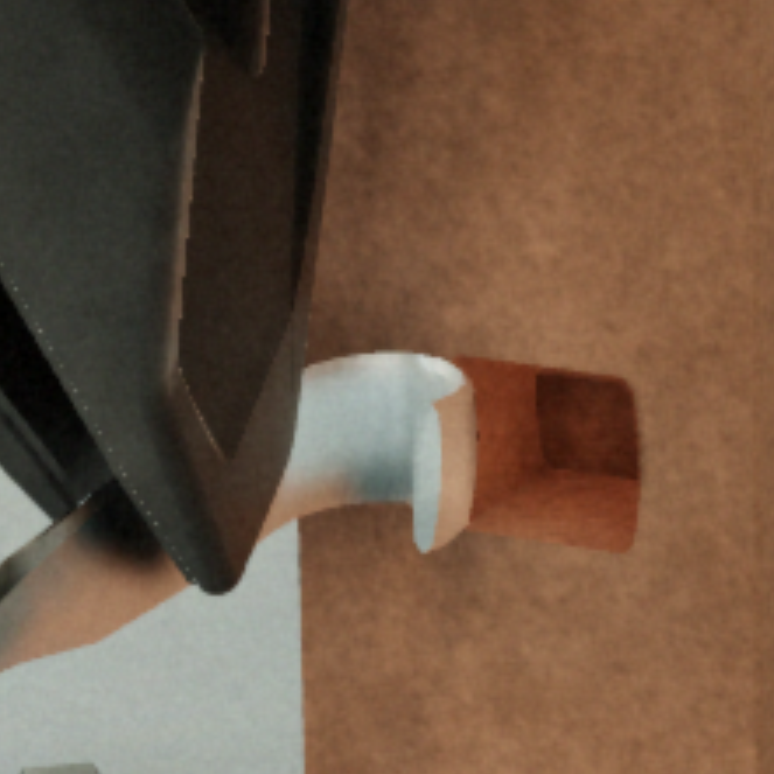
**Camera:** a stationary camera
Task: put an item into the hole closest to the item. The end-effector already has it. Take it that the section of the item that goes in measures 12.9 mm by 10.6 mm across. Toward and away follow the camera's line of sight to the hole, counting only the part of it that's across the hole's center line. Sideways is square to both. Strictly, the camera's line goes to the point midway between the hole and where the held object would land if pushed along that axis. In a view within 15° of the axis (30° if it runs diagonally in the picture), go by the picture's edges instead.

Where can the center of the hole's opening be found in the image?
[540, 454]
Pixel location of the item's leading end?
[430, 427]
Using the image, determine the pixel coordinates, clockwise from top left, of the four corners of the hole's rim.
[441, 352], [638, 379], [640, 556], [444, 526]
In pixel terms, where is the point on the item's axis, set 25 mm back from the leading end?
[254, 528]
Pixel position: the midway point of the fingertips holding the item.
[195, 505]
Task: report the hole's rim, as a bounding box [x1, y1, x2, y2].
[441, 352, 640, 556]
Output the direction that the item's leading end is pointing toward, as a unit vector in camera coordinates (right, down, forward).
[0.43, -0.23, 0.87]
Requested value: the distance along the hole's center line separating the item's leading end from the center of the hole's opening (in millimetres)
2.1 mm
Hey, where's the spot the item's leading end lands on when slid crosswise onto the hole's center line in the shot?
[526, 463]
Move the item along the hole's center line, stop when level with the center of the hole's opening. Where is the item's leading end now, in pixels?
[445, 418]
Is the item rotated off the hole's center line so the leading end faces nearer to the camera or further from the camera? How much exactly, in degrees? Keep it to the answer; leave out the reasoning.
Further, 1°
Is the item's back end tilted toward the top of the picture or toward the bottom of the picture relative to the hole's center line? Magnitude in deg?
Up, 1°
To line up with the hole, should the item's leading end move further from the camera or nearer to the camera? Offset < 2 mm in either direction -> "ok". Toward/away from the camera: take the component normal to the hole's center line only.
Nearer
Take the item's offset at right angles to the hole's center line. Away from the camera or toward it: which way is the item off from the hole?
away
